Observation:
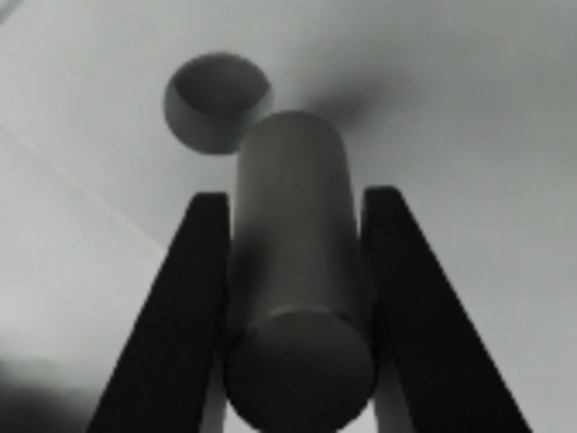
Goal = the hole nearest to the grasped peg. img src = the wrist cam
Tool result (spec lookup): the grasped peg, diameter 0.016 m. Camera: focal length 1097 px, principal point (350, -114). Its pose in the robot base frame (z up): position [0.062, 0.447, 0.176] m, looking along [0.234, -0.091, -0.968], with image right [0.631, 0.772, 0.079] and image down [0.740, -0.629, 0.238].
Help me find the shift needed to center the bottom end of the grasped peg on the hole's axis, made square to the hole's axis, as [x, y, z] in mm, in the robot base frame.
[-10.7, -5.1, 0.0]
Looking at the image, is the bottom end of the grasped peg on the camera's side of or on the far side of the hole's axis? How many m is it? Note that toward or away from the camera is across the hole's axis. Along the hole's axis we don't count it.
Far side, 0.0047 m
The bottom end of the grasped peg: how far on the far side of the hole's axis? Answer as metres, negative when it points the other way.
+0.0047
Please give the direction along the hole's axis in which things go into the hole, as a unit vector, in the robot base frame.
[0.00, 0.00, -1.00]
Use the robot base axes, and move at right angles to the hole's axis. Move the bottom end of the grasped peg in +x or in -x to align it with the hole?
-x
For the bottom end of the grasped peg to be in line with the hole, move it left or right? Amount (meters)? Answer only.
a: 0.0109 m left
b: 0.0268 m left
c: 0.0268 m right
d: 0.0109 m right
a
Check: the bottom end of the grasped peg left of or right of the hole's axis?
Right
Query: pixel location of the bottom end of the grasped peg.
(292, 160)
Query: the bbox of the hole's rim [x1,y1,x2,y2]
[164, 53, 274, 155]
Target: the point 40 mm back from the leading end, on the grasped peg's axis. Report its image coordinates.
(298, 322)
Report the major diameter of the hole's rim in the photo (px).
111 px
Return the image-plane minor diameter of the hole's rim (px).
102 px
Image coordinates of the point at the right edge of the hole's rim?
(275, 104)
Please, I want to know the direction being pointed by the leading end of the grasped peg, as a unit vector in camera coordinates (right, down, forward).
[-0.07, -0.21, 0.98]
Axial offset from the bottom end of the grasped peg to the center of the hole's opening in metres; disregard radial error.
0.0087 m
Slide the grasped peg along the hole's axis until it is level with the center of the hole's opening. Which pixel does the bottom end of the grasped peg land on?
(290, 133)
